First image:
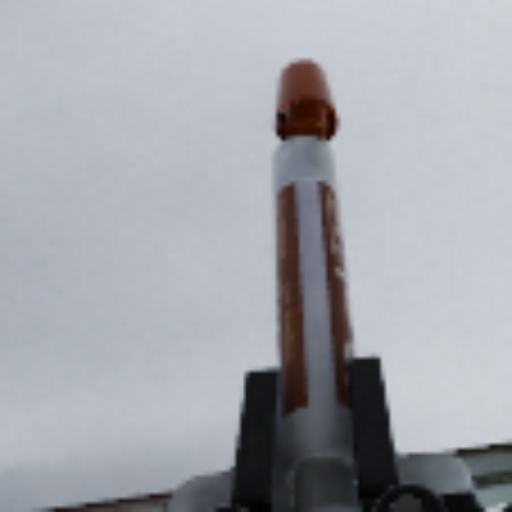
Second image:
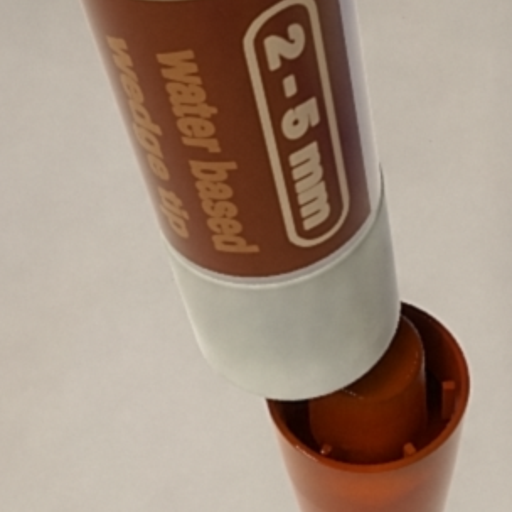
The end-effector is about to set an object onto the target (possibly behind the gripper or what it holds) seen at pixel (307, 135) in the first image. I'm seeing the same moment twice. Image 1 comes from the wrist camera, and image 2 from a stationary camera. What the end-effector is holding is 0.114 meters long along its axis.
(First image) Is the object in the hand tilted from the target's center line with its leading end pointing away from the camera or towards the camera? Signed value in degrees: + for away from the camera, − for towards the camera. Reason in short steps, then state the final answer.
Leading end at (303, 159)
50 mm back along its center line: (313, 303)
If it were straight, that would be at (314, 293)
The difference has a component of 10.8 px away from the camera
At about 2.99 px/mm, that's 10.8 / 2.99 = 3.6 mm
Its rear end leans asin(3.6 / 50) = 4° that way, so its leading end points towards the camera
Answer: -4

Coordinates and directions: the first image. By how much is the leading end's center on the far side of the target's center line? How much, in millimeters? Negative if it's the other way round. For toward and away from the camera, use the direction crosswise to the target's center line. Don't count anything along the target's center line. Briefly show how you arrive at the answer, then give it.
The first image: leading end at (303, 159), target at (307, 135)
The second image: leading end at (296, 312), target at (364, 348)
Let g be the gap along the axis, d the offset away from the first image's camera, and s the offset to the right in the first image
s ≈ -1.7 mm
In the first image it looks 6.5 mm out along the axis: 0.59 g + 0.81 d + 0.01 s = 6.5
In the second image it looks -5.6 mm across the axis (right is positive): -1.0 d - 0.02 s = -5.6
Solving: g = 3.3 mm, d = 5.6 mm
Answer: 5.6
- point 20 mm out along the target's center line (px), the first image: (311, 181)
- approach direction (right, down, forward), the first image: [-0.09, -0.61, 0.79]
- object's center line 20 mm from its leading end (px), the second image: (260, 161)
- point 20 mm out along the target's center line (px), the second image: (357, 205)
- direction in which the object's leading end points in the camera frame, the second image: [0.20, 0.55, 0.81]
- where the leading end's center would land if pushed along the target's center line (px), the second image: (299, 333)
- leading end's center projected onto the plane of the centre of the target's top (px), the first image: (302, 152)

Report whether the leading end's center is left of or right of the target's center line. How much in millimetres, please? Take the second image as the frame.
5.5 mm left
